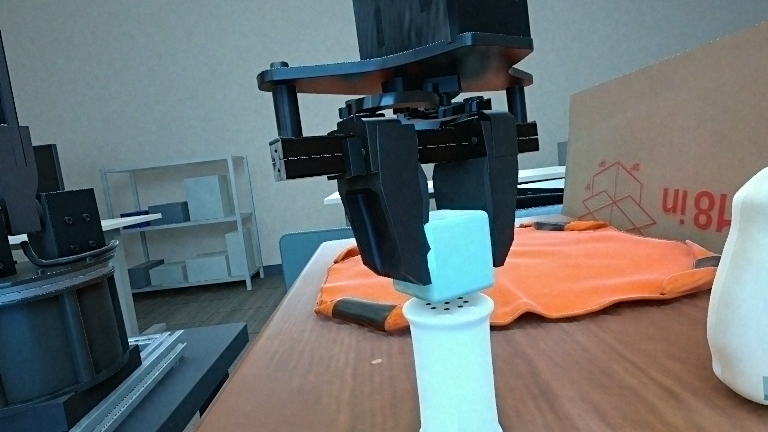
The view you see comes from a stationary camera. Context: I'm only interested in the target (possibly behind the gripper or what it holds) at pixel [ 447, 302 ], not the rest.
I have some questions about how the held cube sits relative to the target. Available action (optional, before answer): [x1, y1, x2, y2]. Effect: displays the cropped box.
[400, 180, 590, 370]
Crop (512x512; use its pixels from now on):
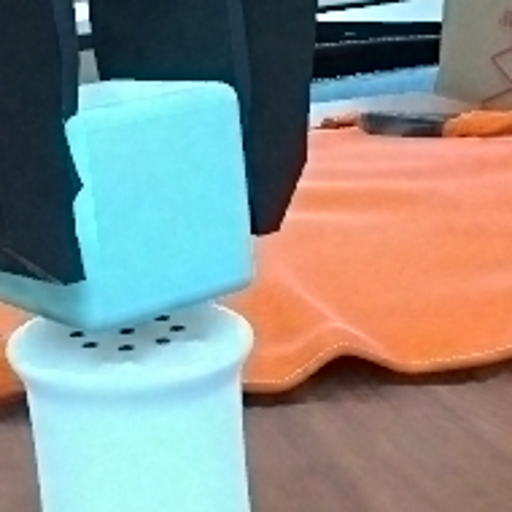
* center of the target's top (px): [126, 331]
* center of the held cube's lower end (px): [115, 295]
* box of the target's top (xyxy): [6, 294, 253, 375]
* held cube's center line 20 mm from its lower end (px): [98, 134]
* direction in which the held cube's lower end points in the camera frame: [0.12, 0.99, 0.10]

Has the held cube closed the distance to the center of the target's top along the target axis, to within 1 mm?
no
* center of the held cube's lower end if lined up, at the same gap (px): [123, 299]
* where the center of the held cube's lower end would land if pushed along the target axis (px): [119, 327]

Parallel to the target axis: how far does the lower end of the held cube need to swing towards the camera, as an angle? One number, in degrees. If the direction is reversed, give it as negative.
-1

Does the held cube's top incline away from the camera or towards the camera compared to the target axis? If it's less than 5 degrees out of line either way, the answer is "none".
none

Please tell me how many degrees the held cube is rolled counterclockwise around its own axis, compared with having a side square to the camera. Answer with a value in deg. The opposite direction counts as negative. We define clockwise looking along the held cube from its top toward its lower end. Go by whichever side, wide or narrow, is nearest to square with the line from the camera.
+34

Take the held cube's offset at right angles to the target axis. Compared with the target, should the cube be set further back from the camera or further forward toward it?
Further forward

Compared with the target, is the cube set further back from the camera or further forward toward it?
Further back

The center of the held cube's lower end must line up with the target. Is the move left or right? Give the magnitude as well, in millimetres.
right, 1 mm

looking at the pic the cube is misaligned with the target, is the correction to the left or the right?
to the right

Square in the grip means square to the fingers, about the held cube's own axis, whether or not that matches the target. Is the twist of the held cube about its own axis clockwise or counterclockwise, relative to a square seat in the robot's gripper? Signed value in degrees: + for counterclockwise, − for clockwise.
-3
